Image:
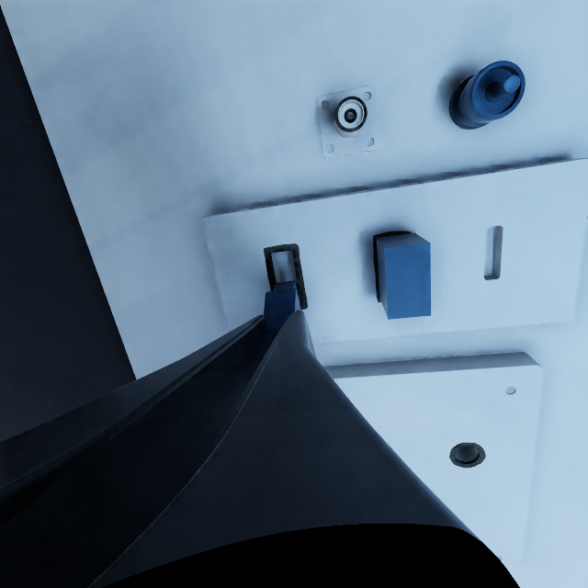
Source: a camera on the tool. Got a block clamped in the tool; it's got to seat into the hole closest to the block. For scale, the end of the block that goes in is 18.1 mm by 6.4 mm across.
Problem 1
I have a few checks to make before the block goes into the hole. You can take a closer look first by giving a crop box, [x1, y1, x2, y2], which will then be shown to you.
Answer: [190, 220, 370, 400]
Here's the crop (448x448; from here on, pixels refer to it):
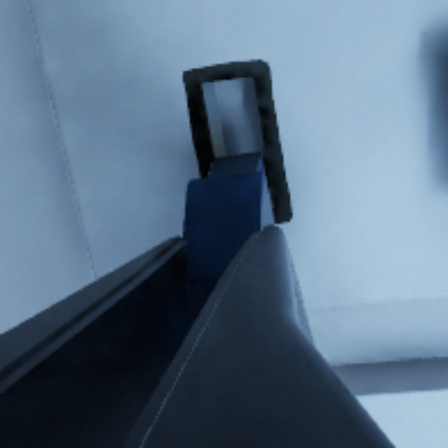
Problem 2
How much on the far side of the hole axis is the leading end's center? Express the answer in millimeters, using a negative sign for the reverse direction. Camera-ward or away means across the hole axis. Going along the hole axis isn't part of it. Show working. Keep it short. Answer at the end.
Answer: Leading end at x=249, y=215, hole at x=237, y=147
Gap along the axis ≈ 3.4 mm
Pushed straight in, it lands at x=252, y=206
Its miss has a component of 49.8 px farther from the camera
Scale that way ≈ 6.72 px/mm
Offset = 49.8 / 6.72 = 7.4 mm
Answer: 7.4
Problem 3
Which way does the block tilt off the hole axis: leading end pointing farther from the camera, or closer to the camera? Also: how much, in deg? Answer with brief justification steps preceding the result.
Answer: Leading end at x=249, y=215
10 mm back along its center line: x=242, y=250
If it were straight, that would be at x=240, y=245
The difference has a component of 4.5 px farther from the camera
At about 7.22 px/mm, that's 4.5 / 7.22 = 0.6 mm
Its back end leans asin(0.6 / 10) = 3° that way, so its leading end points closer to the camera
Answer: closer, 3 deg
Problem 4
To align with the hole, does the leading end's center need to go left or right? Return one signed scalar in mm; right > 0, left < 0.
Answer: -4.7
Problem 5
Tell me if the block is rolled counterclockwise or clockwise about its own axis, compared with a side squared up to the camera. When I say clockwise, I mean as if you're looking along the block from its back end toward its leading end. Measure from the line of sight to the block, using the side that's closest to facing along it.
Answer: counterclockwise
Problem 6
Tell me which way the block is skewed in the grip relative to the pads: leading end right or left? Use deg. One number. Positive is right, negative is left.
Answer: 0
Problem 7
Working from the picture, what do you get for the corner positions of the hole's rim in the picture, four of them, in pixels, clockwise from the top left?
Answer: x=199, y=82, x=254, y=75, x=274, y=210, x=222, y=215
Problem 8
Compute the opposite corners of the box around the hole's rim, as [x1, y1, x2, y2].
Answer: [199, 75, 274, 215]
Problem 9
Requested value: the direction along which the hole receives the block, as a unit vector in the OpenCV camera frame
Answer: [0.11, -0.34, 0.93]
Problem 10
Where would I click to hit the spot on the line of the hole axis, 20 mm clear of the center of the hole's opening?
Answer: x=215, y=199
